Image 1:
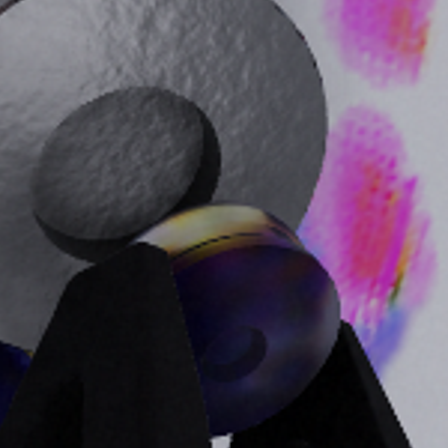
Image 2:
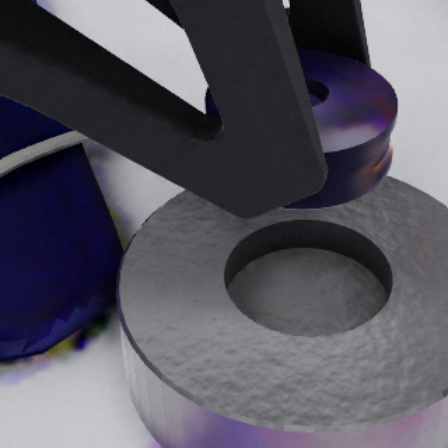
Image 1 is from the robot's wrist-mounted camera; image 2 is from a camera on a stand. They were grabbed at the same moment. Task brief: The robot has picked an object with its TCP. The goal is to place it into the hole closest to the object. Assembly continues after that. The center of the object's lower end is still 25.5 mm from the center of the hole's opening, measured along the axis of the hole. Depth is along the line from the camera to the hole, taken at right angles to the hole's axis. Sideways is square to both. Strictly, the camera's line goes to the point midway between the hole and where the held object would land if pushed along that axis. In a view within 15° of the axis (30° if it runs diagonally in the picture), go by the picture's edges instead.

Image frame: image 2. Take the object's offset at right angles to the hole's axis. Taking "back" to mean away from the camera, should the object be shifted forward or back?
back
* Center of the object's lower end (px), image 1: (199,297)
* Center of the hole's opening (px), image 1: (128,179)
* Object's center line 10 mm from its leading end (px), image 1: (230,347)
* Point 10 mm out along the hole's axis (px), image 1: (152,215)
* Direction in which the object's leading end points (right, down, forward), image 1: [-0.26, -0.47, 0.84]
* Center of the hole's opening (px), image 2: (308,274)
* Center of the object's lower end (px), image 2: (299,157)
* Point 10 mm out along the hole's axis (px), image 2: (310,229)
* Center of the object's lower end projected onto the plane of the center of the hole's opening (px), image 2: (294,279)
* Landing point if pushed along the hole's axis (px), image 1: (131,194)
